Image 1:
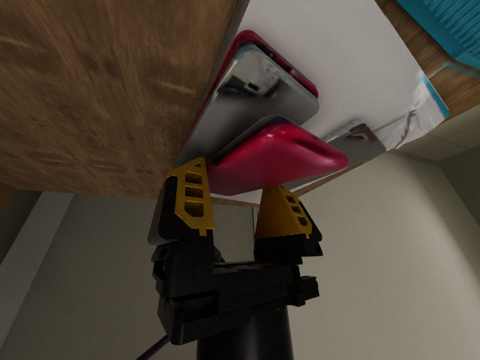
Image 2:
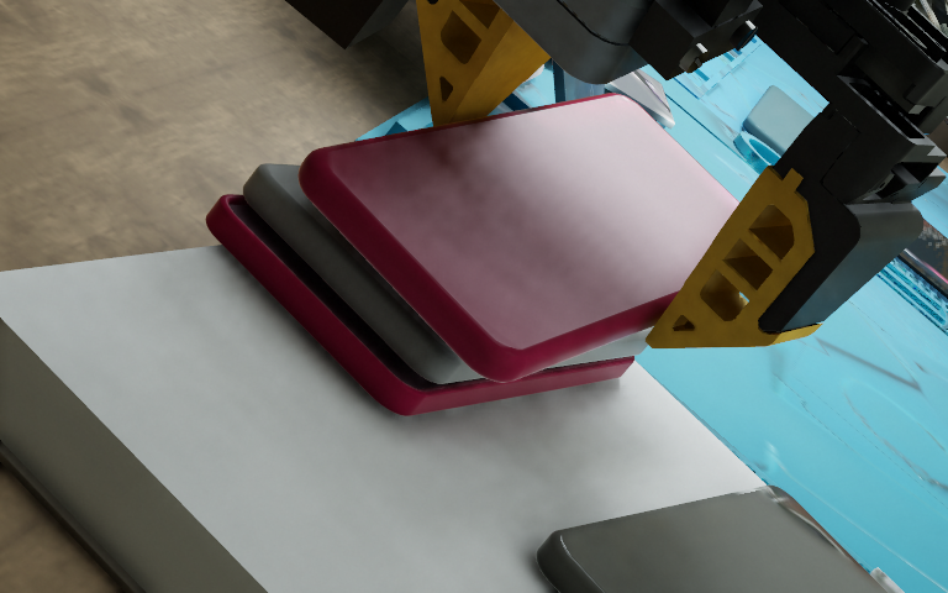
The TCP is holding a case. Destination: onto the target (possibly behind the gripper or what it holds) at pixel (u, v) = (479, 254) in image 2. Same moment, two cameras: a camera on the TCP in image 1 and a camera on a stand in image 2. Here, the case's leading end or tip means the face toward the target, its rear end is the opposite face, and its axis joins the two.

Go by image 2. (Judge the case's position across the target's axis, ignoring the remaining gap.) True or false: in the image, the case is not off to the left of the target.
True

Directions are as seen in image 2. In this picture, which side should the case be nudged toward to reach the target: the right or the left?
It should be nudged toward the left.

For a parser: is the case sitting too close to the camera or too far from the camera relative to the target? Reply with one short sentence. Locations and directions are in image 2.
It is too close to the camera.

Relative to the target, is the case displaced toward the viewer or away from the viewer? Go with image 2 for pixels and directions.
Toward the viewer

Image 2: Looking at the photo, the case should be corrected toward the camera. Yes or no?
No

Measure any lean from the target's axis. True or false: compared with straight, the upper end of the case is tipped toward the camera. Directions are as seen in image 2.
True

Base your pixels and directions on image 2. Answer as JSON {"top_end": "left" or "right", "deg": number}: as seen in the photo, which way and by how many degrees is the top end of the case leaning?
{"top_end": "left", "deg": 2}

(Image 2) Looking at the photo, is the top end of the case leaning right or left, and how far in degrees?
Left, 2°
